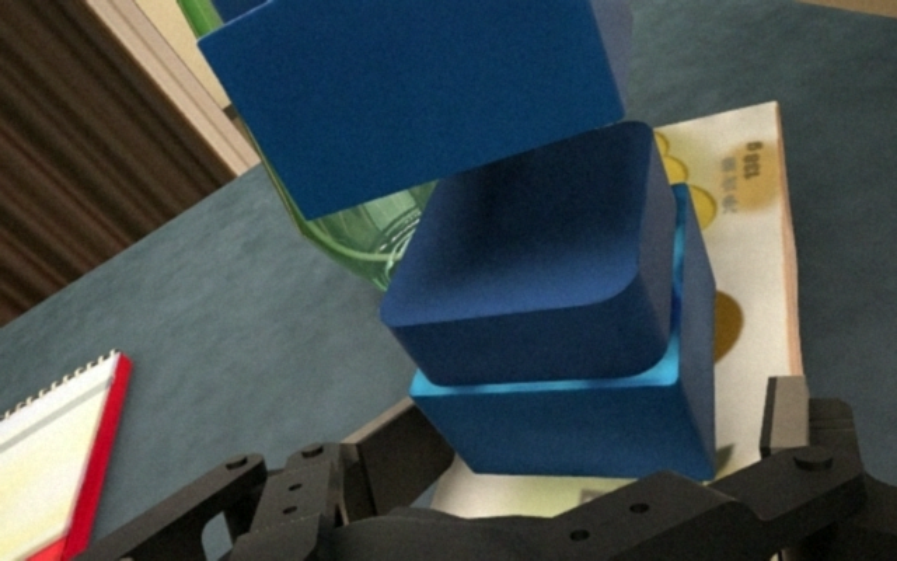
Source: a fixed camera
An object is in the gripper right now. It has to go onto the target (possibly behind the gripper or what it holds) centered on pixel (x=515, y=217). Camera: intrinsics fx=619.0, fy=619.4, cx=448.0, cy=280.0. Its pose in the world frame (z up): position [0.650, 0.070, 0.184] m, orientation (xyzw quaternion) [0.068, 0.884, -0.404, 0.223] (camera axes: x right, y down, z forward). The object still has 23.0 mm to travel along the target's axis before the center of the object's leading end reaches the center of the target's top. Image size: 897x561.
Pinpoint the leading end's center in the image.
[482, 111]
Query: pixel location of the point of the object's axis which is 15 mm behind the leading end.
[453, 44]
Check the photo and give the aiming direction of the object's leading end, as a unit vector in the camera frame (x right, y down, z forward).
[0.41, 0.79, 0.45]
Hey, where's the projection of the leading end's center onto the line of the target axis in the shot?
[471, 134]
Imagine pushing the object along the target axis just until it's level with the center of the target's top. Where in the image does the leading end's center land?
[522, 192]
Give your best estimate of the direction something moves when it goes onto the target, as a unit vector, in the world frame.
[0.00, 0.00, -1.00]
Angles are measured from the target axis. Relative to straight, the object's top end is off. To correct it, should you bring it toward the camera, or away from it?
toward
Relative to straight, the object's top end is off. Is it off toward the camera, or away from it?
away
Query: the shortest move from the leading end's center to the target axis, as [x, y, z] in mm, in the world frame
[2.1, 8.8, 0.0]
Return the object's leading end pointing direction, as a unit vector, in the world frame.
[0.02, 0.16, -0.99]
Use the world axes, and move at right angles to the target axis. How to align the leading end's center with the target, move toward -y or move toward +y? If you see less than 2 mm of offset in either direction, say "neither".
+y
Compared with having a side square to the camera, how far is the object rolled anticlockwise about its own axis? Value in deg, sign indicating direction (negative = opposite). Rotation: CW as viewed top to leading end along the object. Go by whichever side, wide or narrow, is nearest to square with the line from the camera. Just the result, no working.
-19
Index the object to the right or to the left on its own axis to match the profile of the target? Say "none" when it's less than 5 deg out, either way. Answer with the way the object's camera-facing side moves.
Left
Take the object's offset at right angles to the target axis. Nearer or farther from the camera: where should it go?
nearer
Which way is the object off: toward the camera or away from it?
Away from the camera, 8.1 mm.
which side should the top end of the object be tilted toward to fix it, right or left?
left
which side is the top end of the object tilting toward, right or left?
right
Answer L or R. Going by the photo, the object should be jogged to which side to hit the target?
L
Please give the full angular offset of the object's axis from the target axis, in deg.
9 deg
